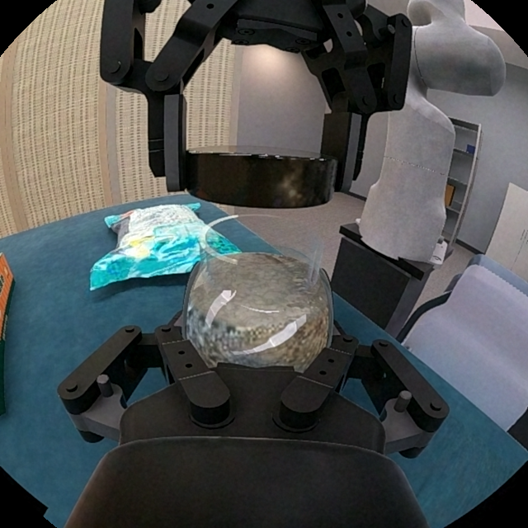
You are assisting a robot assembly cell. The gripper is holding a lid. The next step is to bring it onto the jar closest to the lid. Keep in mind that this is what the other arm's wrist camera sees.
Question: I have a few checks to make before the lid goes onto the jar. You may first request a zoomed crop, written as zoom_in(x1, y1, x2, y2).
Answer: zoom_in(130, 100, 350, 320)
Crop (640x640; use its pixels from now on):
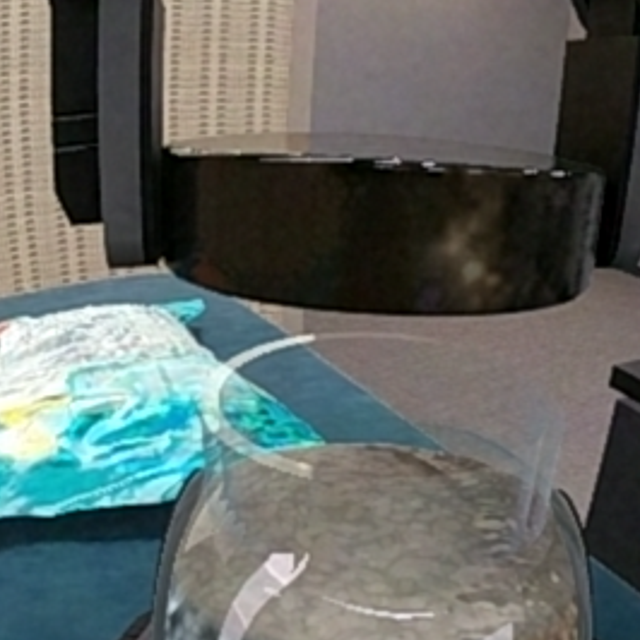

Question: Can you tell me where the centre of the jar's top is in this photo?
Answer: [383, 391]

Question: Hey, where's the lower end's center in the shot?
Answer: [377, 253]

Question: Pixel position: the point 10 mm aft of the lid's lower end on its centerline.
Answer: [381, 190]

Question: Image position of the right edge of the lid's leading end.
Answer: [583, 272]

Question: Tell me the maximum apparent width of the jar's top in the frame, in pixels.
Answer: 363 px

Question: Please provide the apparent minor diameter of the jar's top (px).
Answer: 155 px

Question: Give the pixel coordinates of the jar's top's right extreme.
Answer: [562, 405]

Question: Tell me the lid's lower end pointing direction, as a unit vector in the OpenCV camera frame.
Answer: [-0.06, 0.85, 0.52]

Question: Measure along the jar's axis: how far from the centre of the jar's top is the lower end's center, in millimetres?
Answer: 23 mm

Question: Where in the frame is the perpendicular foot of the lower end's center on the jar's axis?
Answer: [393, 256]

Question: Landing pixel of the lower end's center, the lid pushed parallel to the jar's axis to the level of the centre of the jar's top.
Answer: [369, 386]

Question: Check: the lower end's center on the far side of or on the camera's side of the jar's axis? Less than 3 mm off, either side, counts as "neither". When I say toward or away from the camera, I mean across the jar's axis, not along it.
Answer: neither

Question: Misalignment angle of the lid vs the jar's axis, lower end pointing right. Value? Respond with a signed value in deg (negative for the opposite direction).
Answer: 0

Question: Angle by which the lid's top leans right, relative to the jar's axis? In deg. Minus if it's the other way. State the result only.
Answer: 0
